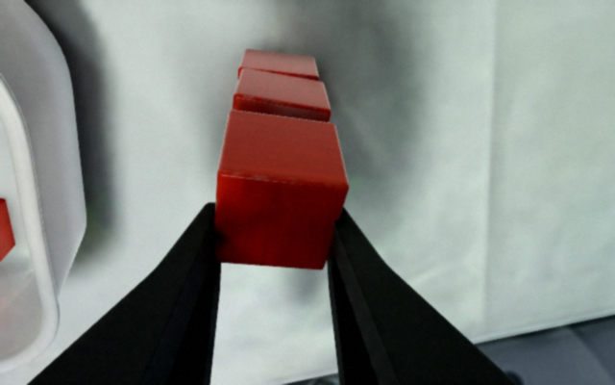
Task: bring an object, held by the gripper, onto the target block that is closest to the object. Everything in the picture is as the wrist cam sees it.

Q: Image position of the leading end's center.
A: (276, 159)
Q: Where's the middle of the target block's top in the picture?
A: (276, 147)
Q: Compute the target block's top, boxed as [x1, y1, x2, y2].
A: [224, 93, 332, 193]
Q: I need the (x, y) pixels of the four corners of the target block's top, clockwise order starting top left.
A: (233, 93), (332, 110), (313, 193), (224, 180)
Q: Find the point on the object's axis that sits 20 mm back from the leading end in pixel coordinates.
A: (276, 200)
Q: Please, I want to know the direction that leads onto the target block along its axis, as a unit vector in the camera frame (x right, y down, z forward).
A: [-0.05, -0.53, 0.84]
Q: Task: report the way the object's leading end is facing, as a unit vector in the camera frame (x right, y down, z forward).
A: [-0.06, -0.63, 0.77]
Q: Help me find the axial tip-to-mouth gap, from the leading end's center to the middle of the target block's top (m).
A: 0.0090
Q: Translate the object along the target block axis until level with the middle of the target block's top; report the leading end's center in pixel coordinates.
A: (276, 146)
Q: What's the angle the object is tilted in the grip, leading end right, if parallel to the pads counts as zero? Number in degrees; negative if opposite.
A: 0
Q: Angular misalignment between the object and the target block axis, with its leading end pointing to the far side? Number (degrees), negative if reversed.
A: -7
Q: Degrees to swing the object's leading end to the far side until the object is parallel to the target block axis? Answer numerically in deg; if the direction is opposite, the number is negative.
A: 7
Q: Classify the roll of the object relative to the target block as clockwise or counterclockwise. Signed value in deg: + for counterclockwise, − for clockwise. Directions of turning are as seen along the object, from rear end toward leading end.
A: 1
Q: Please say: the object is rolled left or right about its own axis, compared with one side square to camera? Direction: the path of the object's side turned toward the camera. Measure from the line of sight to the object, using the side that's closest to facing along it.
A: Right
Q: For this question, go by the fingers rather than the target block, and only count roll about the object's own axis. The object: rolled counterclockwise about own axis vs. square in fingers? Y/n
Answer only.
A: No
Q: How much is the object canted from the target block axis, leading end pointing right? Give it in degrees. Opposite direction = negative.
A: -1
